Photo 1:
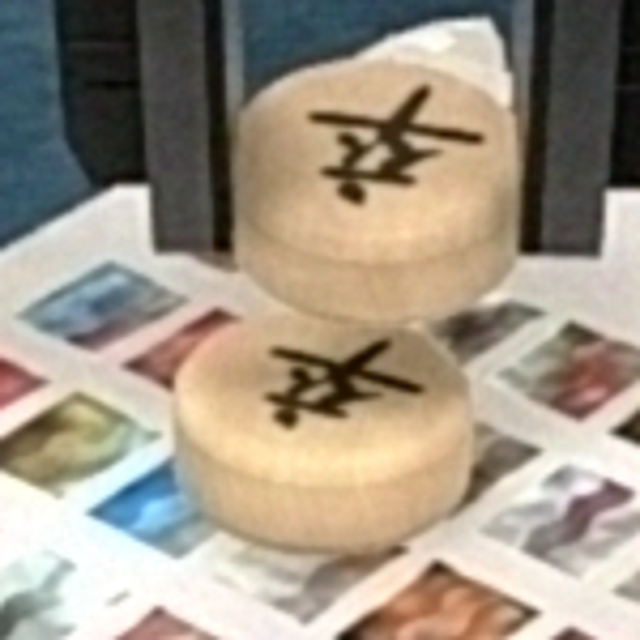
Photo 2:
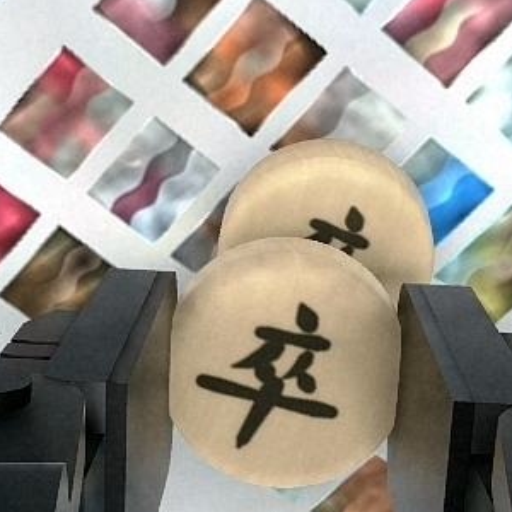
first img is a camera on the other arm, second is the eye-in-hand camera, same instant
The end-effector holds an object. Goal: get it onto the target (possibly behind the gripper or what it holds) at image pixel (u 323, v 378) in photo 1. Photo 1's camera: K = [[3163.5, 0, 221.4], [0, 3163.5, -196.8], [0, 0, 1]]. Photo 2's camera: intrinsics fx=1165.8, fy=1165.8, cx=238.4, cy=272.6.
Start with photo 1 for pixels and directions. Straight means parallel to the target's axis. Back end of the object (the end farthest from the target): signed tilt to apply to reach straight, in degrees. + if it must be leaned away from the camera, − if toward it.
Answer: 10°
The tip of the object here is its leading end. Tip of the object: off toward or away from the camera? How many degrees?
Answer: Away, 10°
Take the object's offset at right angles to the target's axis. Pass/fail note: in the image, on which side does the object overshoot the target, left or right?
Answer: Right
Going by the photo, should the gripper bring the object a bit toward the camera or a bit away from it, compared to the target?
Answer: A bit toward the camera, 4.5 mm.
